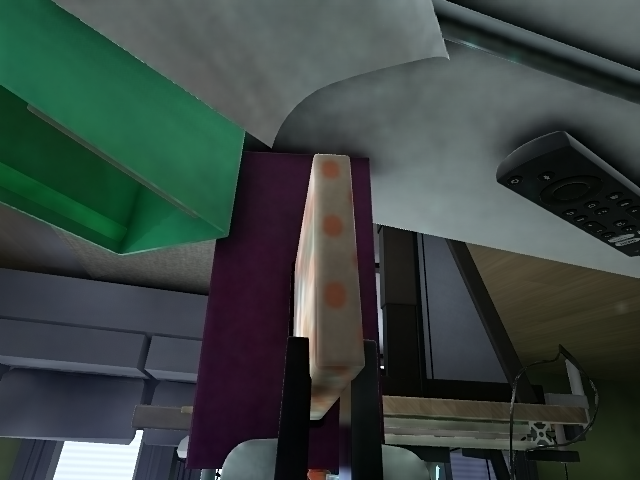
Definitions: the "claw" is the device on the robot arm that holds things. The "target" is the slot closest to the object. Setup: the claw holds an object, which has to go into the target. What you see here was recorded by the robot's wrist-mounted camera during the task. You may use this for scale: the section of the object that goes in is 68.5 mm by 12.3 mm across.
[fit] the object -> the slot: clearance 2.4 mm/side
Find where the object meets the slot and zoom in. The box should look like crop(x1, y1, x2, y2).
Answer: crop(190, 210, 460, 480)
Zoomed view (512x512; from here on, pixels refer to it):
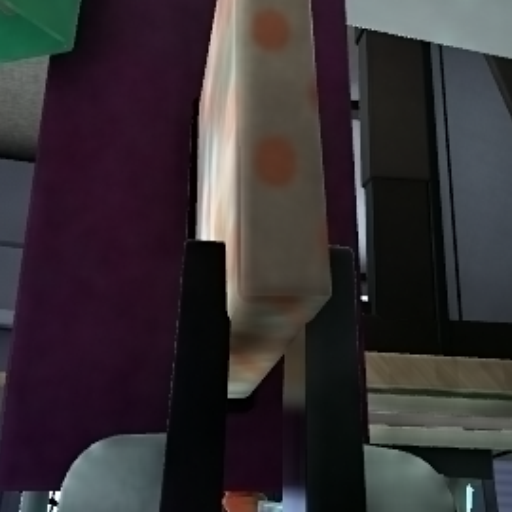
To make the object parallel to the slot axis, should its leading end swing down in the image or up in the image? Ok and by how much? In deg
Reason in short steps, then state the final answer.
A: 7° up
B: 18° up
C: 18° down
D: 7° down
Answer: Leading end at (222, 236)
50 mm back along its center line: (241, 144)
If it were straight, that would be at (233, 175)
The difference has a component of 32.1 px up in the image
At about 5.62 px/mm, that's 32.1 / 5.62 = 5.7 mm
Its tail end leans asin(5.7 / 50) = 7° that way, so its leading end points down in the image
So: A
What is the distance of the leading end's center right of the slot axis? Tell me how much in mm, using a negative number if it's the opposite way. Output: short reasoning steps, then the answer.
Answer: Leading end at (222, 236), slot at (222, 240)
Gap along the axis ≈ 4.6 mm
Pushed straight in, it lands at (221, 241)
Its miss has a component of 1.1 px left
Scale that way ≈ 4.24 px/mm
Offset = 1.1 / 4.24 = 0.3 mm
So: -0.3
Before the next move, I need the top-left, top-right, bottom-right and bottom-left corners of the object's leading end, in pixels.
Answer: (198, 105), (245, 106), (250, 398), (192, 398)
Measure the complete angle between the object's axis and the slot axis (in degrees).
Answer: 7°
